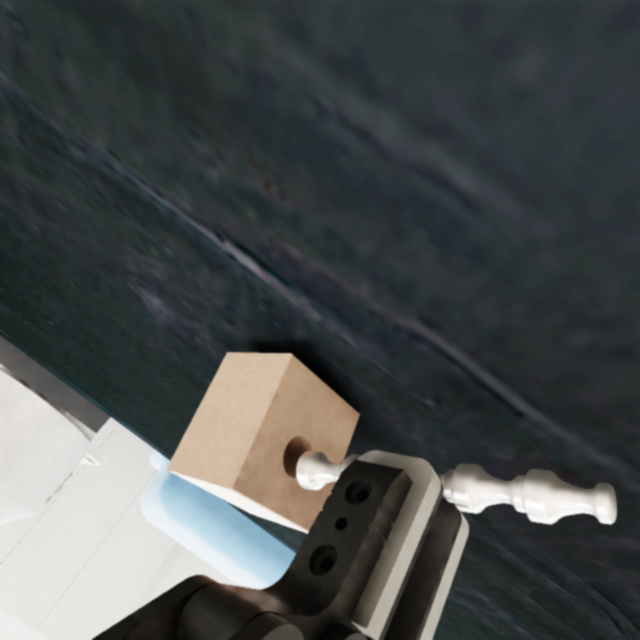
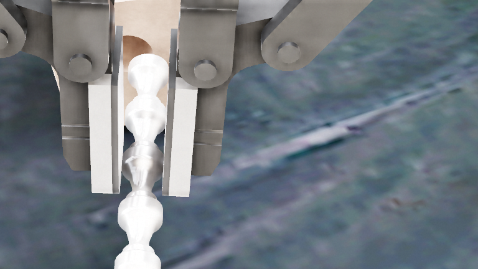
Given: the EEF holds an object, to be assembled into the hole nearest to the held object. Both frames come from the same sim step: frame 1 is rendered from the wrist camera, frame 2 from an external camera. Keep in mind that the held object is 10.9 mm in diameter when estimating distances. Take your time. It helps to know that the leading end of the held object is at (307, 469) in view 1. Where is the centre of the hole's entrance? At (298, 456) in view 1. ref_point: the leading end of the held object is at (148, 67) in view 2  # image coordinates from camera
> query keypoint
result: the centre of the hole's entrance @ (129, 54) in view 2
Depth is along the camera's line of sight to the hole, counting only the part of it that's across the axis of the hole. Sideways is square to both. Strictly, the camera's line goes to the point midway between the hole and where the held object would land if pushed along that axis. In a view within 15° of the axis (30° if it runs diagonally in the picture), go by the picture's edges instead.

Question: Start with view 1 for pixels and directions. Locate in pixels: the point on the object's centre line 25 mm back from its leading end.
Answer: (377, 477)
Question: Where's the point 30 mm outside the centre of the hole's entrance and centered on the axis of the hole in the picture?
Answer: (371, 472)
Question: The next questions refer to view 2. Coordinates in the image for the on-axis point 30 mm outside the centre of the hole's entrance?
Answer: (121, 126)
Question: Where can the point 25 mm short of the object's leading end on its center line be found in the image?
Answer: (144, 136)
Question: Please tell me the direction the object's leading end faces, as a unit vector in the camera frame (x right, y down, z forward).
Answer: [-0.01, -0.75, 0.66]
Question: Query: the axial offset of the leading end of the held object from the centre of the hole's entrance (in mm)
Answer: 12.8
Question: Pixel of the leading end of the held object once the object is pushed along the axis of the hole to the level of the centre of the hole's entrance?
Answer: (151, 37)
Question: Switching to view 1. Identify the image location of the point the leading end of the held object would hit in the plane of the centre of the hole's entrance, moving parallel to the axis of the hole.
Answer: (278, 462)
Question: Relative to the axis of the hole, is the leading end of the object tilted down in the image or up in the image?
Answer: Down
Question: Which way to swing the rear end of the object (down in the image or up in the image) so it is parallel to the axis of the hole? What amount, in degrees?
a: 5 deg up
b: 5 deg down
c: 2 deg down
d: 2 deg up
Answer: b
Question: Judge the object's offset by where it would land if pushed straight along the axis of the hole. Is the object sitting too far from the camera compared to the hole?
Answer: No
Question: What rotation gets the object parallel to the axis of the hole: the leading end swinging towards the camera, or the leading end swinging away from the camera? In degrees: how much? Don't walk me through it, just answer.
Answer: 1 deg away
